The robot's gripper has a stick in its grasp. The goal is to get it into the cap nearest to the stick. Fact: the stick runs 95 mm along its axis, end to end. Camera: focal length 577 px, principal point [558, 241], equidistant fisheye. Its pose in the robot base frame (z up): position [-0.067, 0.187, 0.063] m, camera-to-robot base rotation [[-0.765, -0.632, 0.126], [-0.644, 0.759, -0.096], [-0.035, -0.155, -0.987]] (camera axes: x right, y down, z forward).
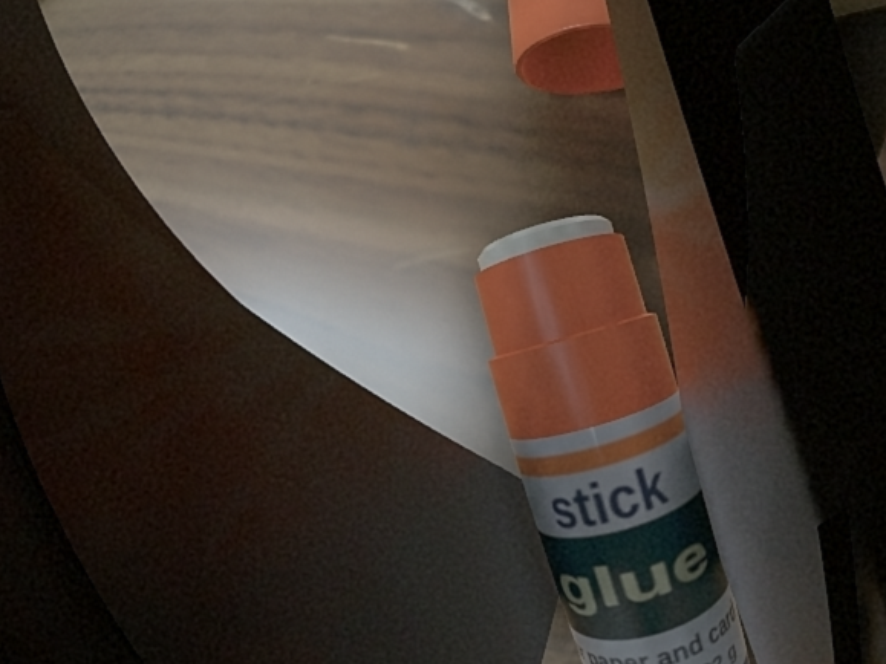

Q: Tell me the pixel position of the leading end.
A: [542, 236]
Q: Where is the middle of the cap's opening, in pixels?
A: [593, 63]
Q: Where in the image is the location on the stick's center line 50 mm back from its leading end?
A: [633, 546]
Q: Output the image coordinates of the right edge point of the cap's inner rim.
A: [664, 56]
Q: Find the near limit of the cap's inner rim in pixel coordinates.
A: [593, 27]
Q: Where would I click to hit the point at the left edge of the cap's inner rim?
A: [521, 71]
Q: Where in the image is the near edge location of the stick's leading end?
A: [536, 223]
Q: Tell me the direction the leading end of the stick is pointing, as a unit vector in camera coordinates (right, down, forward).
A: [-0.27, -0.95, 0.16]
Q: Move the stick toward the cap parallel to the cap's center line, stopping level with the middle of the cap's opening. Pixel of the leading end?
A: [525, 71]
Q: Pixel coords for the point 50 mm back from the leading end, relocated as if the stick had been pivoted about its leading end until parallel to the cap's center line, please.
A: [578, 556]
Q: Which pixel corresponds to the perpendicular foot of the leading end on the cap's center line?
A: [616, 227]
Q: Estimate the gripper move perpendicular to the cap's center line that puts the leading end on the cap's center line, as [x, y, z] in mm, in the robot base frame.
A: [-7.7, -8.1, 0.1]
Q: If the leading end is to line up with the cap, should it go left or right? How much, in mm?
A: Right, 11.1 mm
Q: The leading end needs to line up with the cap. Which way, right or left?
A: Right
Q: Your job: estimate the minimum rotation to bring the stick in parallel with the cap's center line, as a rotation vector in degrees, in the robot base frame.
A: [0, 0, -10]
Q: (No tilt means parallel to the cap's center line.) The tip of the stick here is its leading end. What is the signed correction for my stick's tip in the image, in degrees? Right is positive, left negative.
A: 9.7°
